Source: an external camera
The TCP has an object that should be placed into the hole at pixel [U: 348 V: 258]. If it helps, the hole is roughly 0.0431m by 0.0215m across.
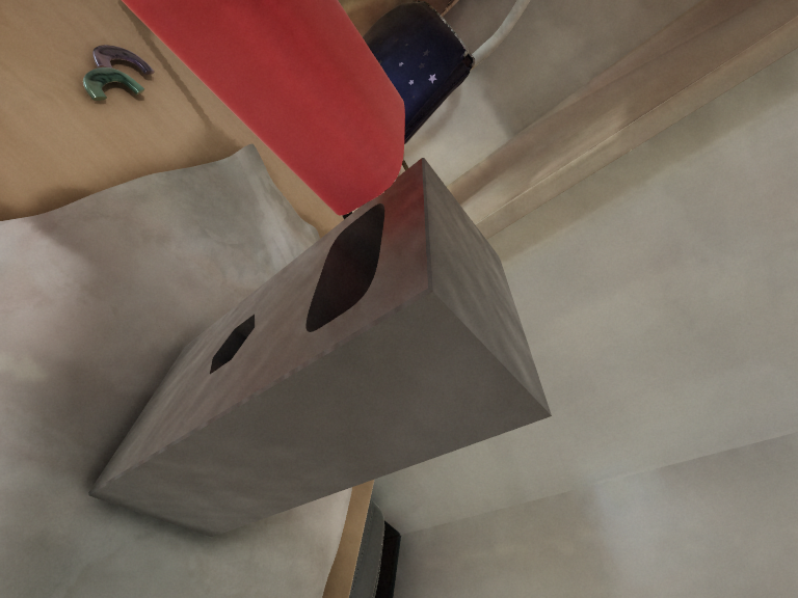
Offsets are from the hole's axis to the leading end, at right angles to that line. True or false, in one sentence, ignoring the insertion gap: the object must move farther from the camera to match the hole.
False, it must not move farther from the camera.
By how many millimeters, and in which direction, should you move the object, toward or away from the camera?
13.0 mm toward the camera
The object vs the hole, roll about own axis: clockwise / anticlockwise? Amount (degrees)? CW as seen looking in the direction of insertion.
Clockwise, 7.2 degrees
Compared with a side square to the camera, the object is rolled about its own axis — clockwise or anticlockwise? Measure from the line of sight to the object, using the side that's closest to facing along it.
Clockwise
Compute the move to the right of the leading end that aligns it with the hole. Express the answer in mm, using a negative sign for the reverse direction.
-21.9
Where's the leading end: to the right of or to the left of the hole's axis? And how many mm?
Right, 21.9 mm
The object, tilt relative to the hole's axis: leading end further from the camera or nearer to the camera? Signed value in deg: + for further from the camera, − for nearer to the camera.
12.1
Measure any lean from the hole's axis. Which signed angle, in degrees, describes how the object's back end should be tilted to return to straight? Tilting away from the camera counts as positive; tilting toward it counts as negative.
+12.1°
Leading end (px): [371, 151]
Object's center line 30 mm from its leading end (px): [277, 34]
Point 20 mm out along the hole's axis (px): [283, 197]
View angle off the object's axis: 68.2 degrees
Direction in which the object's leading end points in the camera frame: [0.57, 0.51, 0.65]
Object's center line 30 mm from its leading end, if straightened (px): [276, 37]
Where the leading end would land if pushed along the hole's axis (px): [400, 186]
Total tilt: 12.1 degrees
